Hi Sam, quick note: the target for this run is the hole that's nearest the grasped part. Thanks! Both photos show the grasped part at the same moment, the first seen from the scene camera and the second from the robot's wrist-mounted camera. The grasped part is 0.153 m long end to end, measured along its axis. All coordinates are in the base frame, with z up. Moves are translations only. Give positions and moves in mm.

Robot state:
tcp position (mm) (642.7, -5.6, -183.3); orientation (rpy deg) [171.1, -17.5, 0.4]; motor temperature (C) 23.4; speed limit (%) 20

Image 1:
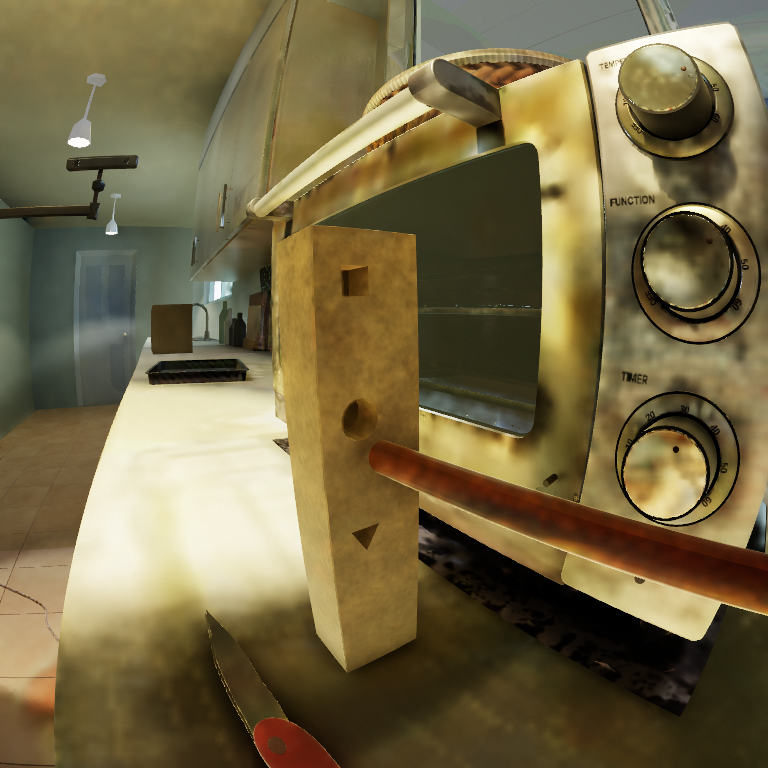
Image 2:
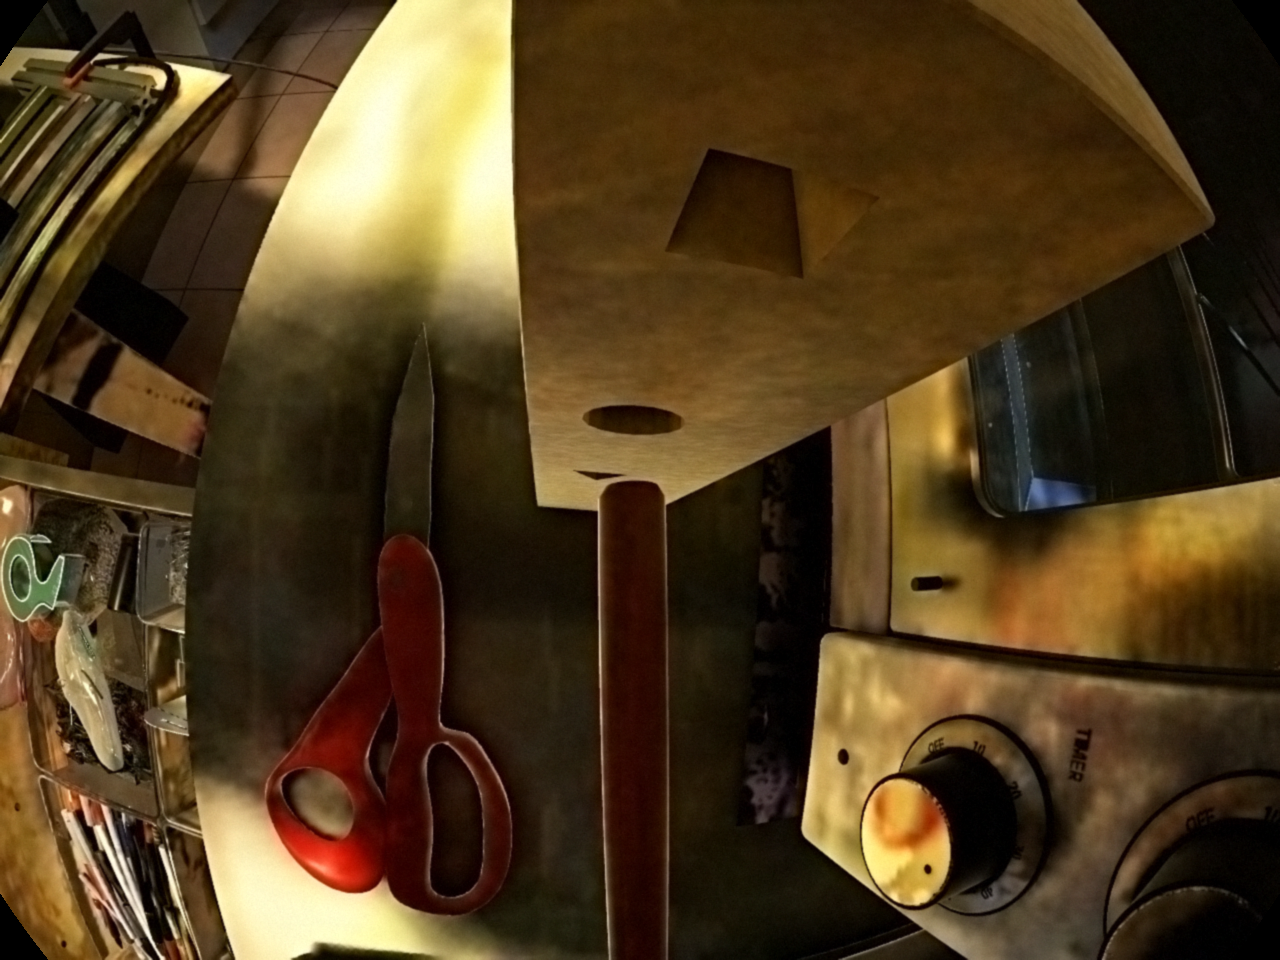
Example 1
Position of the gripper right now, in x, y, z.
(642.7, -5.6, -183.3)
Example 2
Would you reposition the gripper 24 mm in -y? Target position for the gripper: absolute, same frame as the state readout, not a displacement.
(642.7, -29.6, -183.3)
